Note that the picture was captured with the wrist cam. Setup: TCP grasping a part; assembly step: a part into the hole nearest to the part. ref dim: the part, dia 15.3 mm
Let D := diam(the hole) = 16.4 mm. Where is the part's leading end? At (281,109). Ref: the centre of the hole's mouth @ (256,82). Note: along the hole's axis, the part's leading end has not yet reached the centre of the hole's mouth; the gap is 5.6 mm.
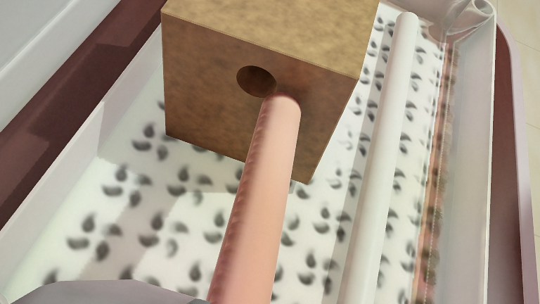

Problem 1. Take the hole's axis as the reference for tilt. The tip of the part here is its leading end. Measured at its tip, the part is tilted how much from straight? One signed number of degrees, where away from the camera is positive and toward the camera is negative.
+14.8°
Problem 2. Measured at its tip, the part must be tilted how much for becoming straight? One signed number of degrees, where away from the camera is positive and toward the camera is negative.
-14.8°
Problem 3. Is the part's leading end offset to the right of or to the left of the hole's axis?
right
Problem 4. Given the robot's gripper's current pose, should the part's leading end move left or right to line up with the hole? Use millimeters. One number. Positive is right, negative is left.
-12.7
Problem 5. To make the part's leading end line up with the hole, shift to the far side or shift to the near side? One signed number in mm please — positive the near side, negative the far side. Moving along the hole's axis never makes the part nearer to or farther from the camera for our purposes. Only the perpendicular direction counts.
2.2
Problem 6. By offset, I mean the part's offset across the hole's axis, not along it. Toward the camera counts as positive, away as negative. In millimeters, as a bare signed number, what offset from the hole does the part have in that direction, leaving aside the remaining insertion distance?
-2.2
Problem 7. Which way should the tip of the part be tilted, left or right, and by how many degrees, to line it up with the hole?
Right, 4.1 degrees
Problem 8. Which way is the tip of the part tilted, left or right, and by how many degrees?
Left, 4.1 degrees
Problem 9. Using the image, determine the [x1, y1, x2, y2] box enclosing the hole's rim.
[236, 65, 277, 97]
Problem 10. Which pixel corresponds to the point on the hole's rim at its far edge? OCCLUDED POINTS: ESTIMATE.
(251,95)
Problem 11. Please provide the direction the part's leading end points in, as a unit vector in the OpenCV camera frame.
[0.15, -0.64, 0.76]
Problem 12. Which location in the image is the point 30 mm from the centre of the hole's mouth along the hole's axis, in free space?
(229,141)
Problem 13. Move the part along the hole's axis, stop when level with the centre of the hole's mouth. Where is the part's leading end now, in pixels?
(285,98)
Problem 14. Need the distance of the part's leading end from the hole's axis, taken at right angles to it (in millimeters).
12.9 mm
